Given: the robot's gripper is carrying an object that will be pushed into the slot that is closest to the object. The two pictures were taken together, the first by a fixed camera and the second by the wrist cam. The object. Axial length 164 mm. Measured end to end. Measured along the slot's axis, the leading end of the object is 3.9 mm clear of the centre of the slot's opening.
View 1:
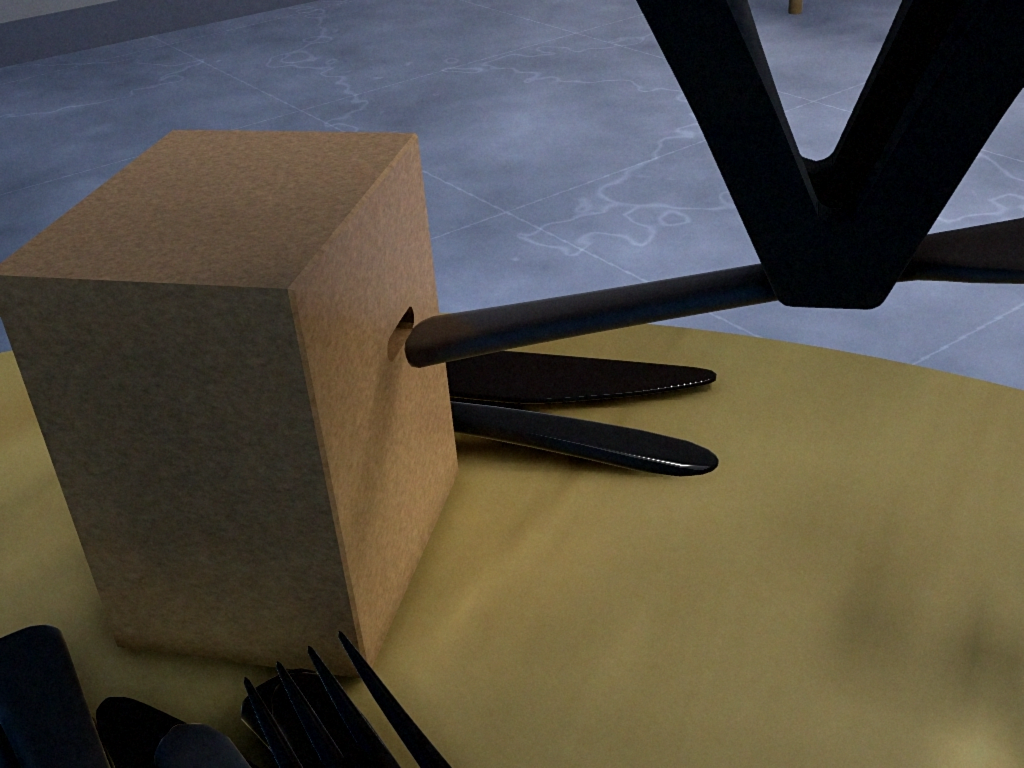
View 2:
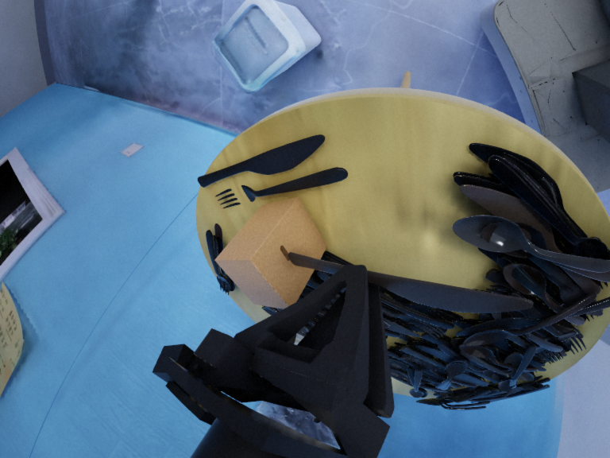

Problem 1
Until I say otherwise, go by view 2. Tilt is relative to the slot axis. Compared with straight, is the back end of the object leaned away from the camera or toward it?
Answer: Toward the camera
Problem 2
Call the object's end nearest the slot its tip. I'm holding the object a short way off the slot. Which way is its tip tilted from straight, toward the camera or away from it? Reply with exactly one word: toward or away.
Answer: away
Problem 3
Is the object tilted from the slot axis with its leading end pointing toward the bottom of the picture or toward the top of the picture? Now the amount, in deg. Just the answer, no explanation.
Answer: 9° up
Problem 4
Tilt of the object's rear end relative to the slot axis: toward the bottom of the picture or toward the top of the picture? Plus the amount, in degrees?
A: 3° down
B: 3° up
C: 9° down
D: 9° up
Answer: C
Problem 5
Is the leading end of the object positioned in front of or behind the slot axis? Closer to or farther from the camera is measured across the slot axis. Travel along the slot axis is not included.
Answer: behind
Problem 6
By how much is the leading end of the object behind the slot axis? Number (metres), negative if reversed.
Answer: 0.003
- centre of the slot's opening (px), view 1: (401, 333)
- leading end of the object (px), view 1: (413, 343)
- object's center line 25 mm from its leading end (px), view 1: (552, 319)
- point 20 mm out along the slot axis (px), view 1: (513, 339)
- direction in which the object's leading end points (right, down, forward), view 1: [-0.93, 0.14, 0.35]
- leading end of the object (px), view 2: (291, 258)
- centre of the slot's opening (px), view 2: (285, 253)
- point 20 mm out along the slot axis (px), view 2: (305, 252)
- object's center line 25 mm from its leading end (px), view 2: (313, 263)
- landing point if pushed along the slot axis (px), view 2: (287, 258)
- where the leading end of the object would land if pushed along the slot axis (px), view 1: (391, 342)
